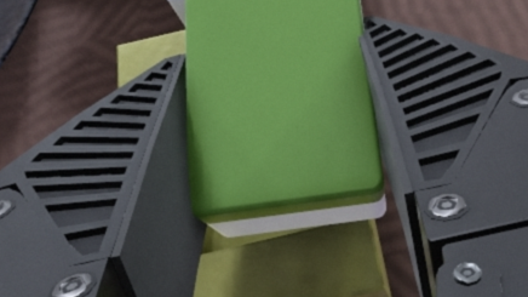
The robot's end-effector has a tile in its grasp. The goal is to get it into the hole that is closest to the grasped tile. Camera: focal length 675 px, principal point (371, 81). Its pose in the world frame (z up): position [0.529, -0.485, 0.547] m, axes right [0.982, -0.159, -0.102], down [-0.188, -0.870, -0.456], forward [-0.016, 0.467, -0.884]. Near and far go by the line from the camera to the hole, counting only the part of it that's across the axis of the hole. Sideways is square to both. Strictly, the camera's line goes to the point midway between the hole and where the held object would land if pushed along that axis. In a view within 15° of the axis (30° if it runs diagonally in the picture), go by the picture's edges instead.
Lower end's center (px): (295, 120)
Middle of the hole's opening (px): (243, 141)
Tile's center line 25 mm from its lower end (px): (276, 76)
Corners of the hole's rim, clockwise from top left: (164, 71), (299, 39), (333, 223), (177, 260)
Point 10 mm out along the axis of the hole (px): (231, 125)
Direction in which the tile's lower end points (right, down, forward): [0.04, 0.39, 0.92]
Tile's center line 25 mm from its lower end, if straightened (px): (269, 67)
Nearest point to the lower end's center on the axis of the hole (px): (228, 120)
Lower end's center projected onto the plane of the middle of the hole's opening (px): (306, 141)

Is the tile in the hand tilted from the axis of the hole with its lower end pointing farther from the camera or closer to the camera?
Farther

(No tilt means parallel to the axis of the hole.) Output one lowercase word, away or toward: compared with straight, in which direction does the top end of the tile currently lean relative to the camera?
toward

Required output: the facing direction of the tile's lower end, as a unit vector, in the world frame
[-0.04, 0.09, -1.00]

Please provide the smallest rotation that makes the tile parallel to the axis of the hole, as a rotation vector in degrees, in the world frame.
[-5, -3, 0]

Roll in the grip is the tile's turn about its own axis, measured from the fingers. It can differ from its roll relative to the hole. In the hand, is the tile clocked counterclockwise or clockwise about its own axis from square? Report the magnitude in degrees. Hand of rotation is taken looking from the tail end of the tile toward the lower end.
Clockwise, 5 degrees

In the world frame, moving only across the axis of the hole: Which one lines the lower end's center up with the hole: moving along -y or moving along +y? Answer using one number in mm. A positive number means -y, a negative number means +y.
-3.0

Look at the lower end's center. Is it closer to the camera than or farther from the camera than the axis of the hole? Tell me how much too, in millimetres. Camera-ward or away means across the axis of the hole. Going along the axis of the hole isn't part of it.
Closer, 8.8 mm

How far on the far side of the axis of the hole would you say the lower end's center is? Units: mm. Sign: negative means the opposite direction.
-8.8

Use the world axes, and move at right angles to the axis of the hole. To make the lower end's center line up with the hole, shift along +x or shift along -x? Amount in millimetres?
-x, 15.5 mm

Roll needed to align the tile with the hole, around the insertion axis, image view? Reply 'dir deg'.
ccw 5

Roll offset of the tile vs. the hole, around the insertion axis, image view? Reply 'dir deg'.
cw 5
